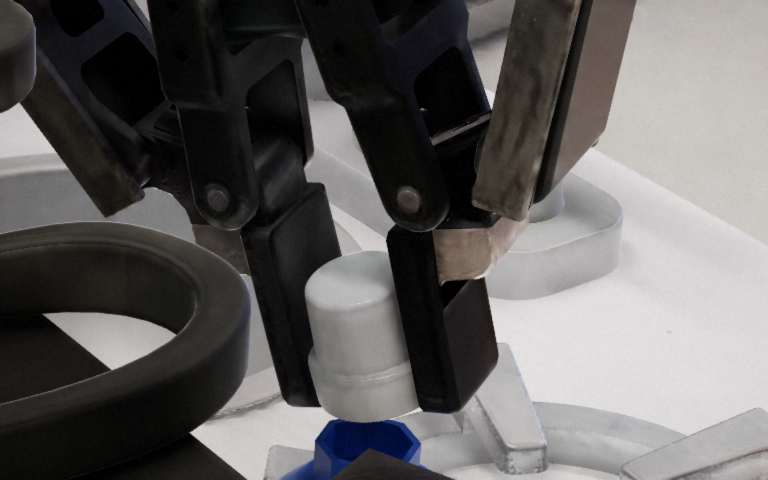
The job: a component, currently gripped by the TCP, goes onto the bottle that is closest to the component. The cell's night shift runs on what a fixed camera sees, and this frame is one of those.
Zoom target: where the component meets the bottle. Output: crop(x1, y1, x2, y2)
crop(220, 190, 510, 480)
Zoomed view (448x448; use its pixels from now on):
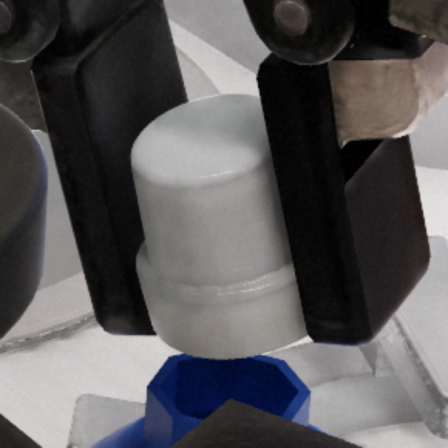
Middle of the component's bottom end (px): (253, 299)
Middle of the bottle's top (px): (228, 388)
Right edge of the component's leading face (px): (355, 282)
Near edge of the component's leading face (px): (251, 359)
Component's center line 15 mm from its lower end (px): (225, 195)
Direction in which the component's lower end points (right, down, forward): [0.22, 0.84, 0.50]
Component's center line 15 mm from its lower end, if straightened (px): (260, 190)
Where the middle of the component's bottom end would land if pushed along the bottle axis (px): (247, 390)
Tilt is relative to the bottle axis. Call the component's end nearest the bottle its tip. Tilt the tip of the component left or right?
Left
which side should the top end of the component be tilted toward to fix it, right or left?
right
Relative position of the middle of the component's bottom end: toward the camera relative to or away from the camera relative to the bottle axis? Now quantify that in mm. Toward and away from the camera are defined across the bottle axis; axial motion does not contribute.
0 mm
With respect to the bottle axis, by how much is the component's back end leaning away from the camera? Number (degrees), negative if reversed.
-3.6
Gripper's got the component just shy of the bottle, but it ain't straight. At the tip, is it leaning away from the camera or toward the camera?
Away
